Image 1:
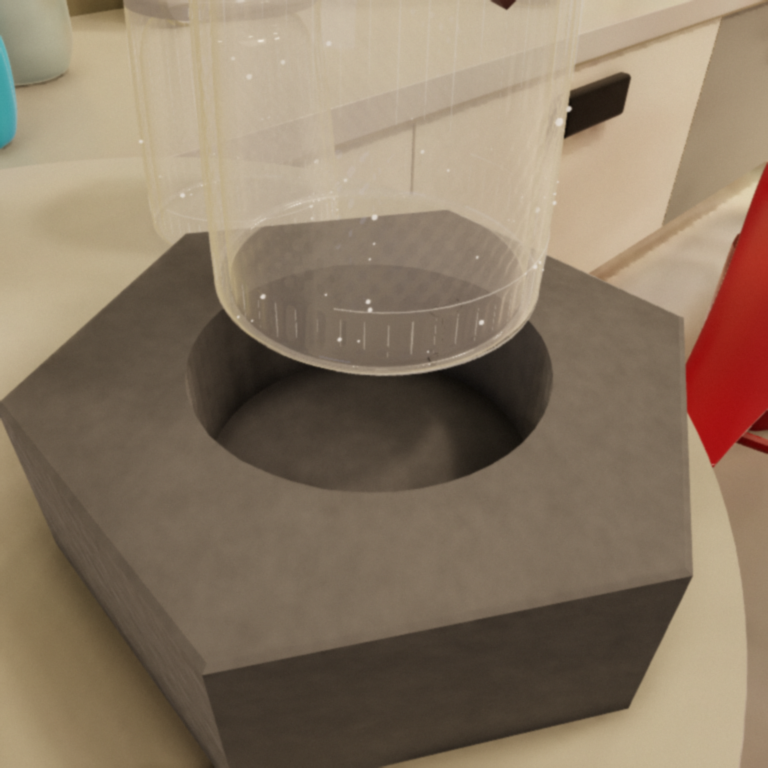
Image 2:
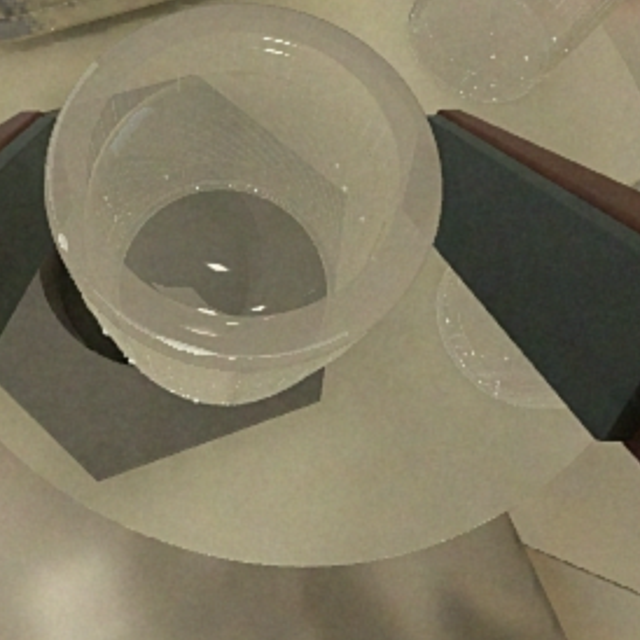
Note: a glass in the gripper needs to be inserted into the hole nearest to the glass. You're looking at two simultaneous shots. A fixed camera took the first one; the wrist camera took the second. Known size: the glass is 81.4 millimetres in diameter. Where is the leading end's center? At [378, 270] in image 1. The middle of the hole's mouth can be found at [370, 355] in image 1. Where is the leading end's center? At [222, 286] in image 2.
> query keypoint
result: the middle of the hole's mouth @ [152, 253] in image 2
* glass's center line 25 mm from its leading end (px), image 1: [381, 179]
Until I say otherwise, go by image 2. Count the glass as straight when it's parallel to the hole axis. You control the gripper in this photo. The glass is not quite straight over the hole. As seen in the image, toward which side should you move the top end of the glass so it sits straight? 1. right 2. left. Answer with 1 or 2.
1
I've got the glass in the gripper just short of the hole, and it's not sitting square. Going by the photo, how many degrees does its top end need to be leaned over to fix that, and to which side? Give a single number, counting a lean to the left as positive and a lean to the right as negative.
-3°
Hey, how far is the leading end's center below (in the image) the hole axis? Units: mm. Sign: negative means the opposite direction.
+13.3
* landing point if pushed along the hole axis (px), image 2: [221, 289]
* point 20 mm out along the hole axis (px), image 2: [150, 236]
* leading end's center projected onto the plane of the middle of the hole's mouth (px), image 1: [378, 288]
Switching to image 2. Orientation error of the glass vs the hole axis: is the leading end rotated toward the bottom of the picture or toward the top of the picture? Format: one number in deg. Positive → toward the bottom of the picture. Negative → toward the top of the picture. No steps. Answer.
+1
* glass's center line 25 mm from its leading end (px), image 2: [225, 267]
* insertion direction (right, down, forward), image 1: [-0.01, 0.77, 0.64]
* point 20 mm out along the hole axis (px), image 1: [370, 279]
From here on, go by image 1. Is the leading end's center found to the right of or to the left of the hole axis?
right
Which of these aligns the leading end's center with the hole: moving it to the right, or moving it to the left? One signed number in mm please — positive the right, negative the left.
-1.8
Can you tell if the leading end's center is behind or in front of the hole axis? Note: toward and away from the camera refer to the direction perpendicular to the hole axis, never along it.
behind
